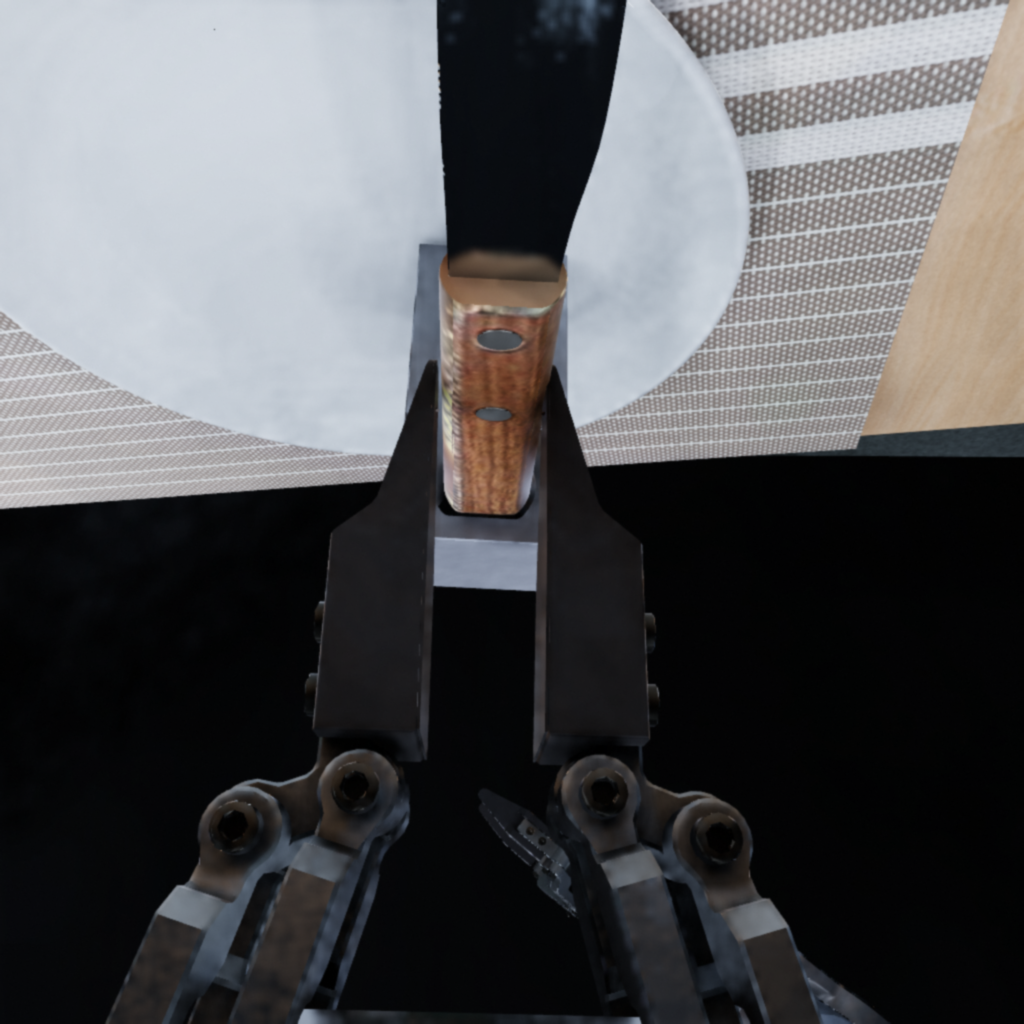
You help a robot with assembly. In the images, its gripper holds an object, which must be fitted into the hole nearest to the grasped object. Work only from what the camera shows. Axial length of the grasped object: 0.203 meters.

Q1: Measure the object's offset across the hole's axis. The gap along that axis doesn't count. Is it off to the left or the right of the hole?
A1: right

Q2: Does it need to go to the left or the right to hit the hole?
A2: left

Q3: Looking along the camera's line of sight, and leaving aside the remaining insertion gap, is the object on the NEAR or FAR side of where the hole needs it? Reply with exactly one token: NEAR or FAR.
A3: NEAR

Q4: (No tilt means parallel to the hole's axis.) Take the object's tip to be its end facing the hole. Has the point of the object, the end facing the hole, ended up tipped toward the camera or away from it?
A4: Away from it

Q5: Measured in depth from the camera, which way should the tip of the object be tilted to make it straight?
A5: Toward the camera

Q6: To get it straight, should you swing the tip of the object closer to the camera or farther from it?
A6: closer
